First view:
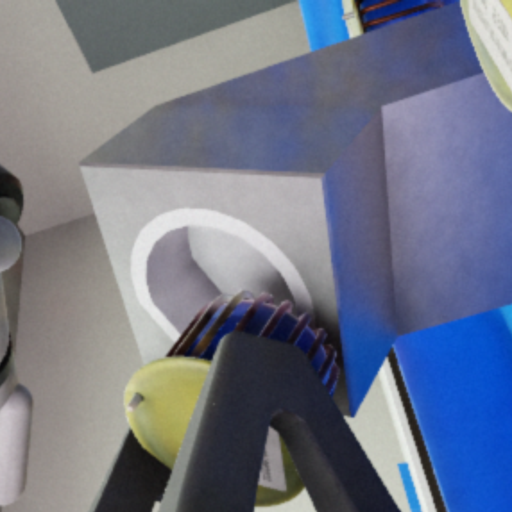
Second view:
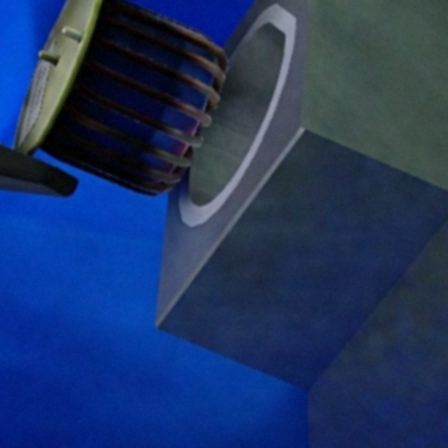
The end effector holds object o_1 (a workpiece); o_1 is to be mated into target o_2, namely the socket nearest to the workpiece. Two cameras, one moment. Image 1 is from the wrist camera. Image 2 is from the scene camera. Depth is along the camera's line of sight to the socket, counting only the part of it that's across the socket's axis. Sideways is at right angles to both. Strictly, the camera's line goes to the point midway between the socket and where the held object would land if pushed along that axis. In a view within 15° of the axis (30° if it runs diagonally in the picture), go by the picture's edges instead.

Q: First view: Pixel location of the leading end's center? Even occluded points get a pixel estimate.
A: (270, 345)
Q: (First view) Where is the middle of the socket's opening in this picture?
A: (219, 301)
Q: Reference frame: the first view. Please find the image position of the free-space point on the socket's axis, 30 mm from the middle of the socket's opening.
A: (139, 396)
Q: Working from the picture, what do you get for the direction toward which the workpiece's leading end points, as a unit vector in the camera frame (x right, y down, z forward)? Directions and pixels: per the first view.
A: [0.40, -0.63, 0.66]
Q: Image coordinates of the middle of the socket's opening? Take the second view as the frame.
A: (236, 111)
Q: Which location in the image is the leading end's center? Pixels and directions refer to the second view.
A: (197, 120)
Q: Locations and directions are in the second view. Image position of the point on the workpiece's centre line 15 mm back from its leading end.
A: (117, 87)
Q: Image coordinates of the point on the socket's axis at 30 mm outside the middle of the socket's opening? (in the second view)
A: (76, 42)
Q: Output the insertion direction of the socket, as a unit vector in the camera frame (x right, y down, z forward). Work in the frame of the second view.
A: [0.90, 0.38, 0.19]
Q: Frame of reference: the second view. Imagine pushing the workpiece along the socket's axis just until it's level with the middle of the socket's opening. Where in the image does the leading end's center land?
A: (208, 125)
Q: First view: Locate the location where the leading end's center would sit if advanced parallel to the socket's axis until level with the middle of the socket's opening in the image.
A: (275, 338)
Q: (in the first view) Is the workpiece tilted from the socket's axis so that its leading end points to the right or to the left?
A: Left
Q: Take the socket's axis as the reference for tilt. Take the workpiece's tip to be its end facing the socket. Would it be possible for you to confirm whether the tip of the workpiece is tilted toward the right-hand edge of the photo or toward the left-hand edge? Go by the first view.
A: It is tilted toward the left-hand edge.
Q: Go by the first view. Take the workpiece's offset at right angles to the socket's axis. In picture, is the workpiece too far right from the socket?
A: Yes
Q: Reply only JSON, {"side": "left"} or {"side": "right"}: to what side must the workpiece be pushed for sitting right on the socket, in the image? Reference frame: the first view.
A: {"side": "left"}
